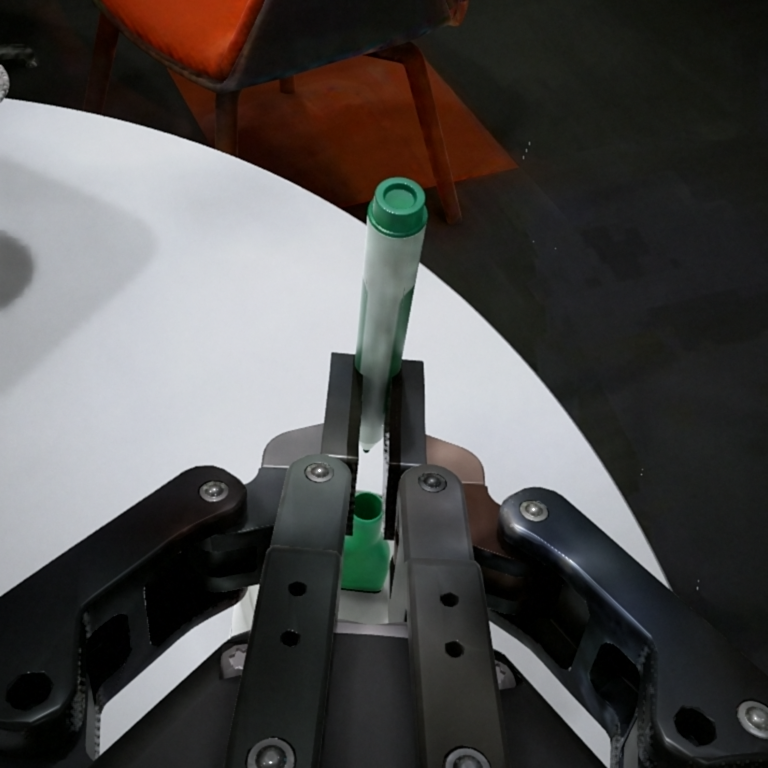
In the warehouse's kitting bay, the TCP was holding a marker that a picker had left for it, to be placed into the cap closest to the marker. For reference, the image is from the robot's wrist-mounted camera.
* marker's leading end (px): (365, 453)
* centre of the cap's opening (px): (366, 506)
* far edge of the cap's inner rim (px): (368, 493)
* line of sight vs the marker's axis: 26°
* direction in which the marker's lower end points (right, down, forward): [-0.08, 0.50, 0.86]
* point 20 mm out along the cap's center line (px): (372, 468)
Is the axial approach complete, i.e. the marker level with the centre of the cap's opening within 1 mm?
no
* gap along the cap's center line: 27.3 mm
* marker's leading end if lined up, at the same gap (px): (374, 453)
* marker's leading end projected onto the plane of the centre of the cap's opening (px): (358, 506)
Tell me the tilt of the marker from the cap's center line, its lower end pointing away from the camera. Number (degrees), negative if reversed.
10
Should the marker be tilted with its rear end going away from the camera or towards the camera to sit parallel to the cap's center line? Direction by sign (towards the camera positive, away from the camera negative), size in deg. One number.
-10
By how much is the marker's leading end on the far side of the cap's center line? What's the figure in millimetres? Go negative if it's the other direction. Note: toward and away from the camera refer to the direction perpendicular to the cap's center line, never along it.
-0.4
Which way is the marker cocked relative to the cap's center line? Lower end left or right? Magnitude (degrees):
0°
